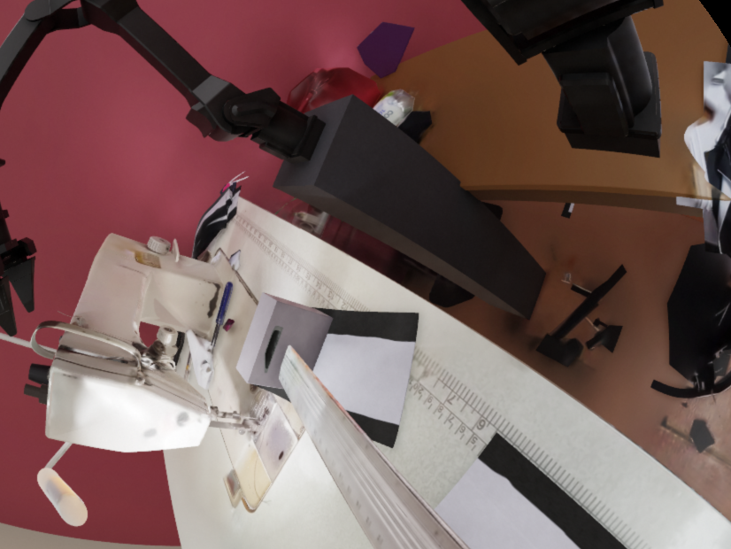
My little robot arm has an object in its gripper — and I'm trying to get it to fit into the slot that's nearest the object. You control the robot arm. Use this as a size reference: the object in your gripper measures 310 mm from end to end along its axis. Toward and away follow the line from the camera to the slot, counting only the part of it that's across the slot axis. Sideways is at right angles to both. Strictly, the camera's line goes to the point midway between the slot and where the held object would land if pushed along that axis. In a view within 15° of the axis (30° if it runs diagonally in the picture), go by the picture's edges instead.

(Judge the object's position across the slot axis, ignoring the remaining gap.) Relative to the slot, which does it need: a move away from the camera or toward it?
toward

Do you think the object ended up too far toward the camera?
No

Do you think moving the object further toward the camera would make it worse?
No

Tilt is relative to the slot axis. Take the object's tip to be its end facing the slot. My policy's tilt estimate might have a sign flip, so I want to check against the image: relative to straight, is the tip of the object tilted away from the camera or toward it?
The tip is tilted away from the camera.

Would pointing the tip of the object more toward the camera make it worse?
No

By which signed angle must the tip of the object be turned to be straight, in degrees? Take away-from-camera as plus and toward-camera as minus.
-14°
